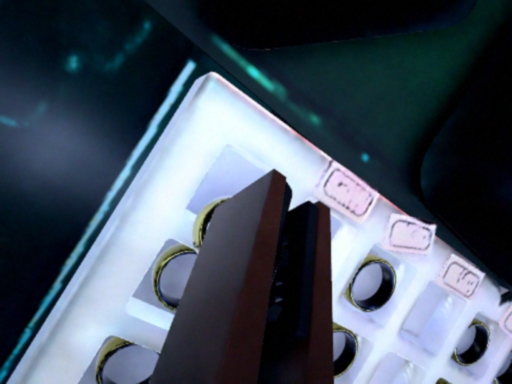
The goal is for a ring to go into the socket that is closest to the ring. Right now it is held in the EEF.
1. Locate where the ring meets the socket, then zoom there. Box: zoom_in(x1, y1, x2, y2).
zoom_in(80, 104, 360, 384)
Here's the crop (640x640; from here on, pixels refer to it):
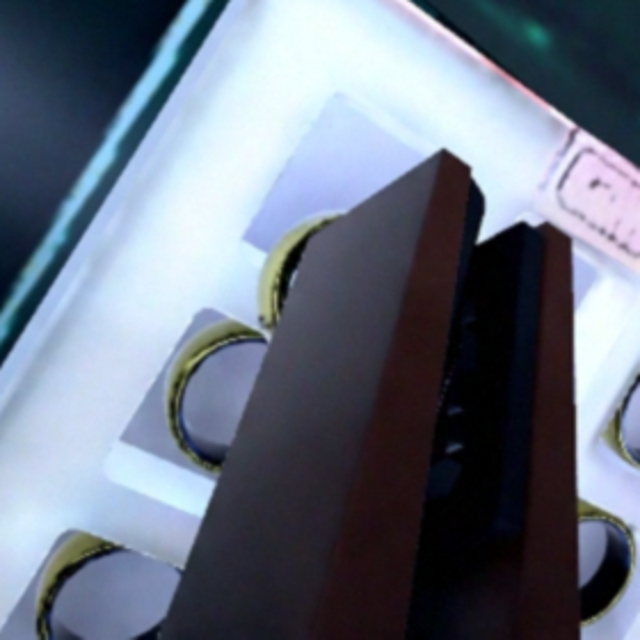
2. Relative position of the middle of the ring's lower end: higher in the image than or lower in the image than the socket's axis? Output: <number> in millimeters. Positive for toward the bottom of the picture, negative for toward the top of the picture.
9.9
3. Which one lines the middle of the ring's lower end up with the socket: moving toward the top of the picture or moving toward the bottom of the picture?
up
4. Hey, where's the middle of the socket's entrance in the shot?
[364, 215]
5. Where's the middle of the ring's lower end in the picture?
[334, 292]
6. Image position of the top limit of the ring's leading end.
[330, 209]
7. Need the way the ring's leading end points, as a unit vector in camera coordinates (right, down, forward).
[-0.46, -0.06, 0.89]
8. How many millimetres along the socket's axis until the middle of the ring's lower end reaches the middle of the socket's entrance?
3.9 mm
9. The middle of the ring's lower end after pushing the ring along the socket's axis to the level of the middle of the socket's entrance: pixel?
[327, 284]
